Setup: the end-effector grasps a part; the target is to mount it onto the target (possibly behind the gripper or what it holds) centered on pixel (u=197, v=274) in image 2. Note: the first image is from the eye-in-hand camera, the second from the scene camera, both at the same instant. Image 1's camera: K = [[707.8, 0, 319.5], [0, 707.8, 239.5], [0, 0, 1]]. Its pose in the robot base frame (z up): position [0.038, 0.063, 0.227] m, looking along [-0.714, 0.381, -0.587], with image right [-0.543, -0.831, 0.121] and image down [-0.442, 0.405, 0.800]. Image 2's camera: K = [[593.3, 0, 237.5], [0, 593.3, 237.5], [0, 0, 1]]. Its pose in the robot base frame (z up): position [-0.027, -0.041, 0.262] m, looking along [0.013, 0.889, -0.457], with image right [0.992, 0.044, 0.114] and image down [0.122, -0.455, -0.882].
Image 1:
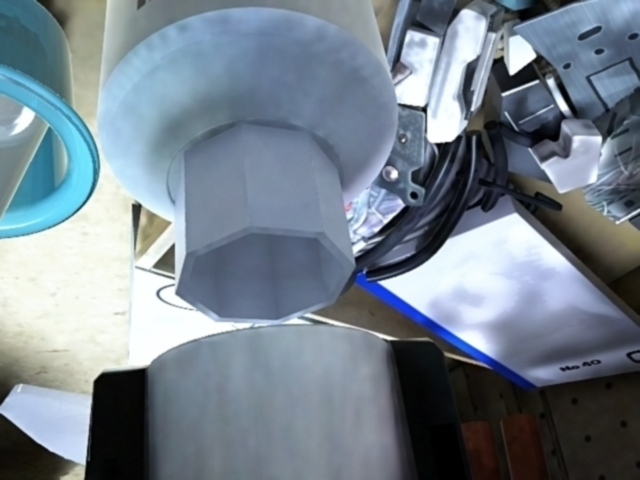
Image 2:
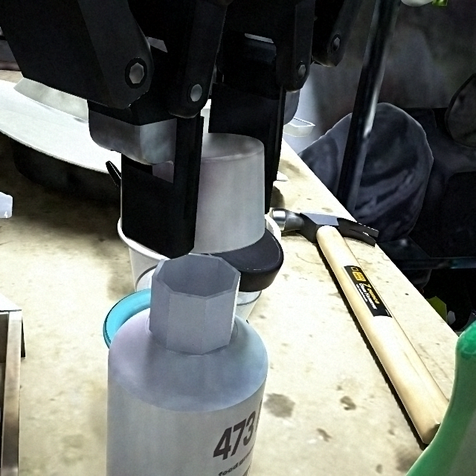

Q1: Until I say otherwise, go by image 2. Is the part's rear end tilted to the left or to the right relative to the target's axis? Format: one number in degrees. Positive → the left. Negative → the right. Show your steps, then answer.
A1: Leading end at (208, 232)
20 mm back along its center line: (205, 164)
If it were straight, that would be at (215, 166)
The difference has a component of 9.9 px to the left
At about 3.67 px/mm, that's 9.9 / 3.67 = 2.7 mm
Its rear end leans asin(2.7 / 20) = 8° that way, so its leading end points to the right
So: 8
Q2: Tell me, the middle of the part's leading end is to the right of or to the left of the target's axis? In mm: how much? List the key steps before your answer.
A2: Leading end at (208, 232), target at (197, 274)
Gap along the axis ≈ 14.9 mm
Pushed straight on, it lands at (203, 276)
Its miss has a component of 6.5 px to the right
Scale that way ≈ 3.35 px/mm
Offset = 6.5 / 3.35 = 1.9 mm
So: 1.9 mm right
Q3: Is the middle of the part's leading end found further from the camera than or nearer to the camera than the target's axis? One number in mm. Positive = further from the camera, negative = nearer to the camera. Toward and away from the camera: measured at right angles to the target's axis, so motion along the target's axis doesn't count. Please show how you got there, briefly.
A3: Image 2: leading end at (208, 232), target at (197, 274)
Image 1: leading end at (269, 365), target at (264, 280)
Let g be the gap along the axis, d the offset away from image 2's camera, and s the offset to the right in image 2
s ≈ 1.9 mm
In image 2 it looks 12.2 mm out along the axis: 0.86 g + 0.52 d = 12.2
In image 1 it looks -0.3 mm across the axis (right is positive): -0.8 d - 0.6 s = -0.3
Solving: g = 14.8 mm, d = -1.0 mm
So: -1.0
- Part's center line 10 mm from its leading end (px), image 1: (276, 441)
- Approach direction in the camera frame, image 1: [-0.12, -0.80, 0.59]
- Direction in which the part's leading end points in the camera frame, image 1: [-0.11, -0.89, 0.44]
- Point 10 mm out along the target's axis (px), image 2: (200, 244)
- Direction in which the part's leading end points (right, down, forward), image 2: [0.02, 0.93, 0.36]
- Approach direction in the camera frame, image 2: [-0.11, 0.88, 0.46]
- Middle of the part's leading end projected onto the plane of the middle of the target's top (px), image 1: (261, 272)
